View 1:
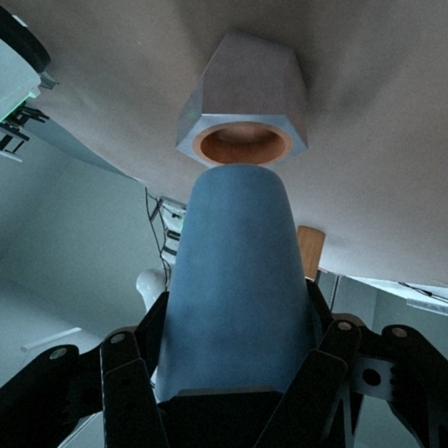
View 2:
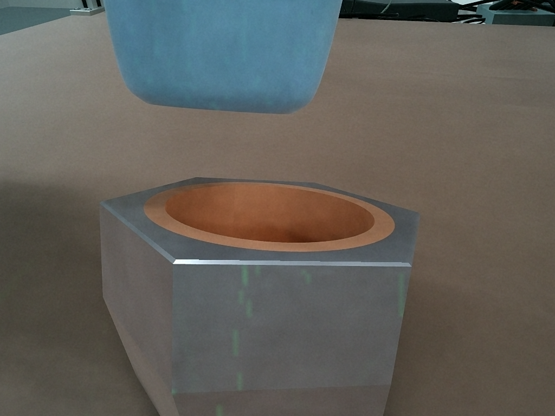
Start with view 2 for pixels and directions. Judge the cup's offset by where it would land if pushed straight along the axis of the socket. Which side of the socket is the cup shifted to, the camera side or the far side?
The far side, 4 mm.
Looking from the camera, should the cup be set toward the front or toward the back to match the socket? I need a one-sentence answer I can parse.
It should be set toward the front.
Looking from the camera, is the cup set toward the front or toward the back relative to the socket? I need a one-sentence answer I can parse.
It is set toward the back.
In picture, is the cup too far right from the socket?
No
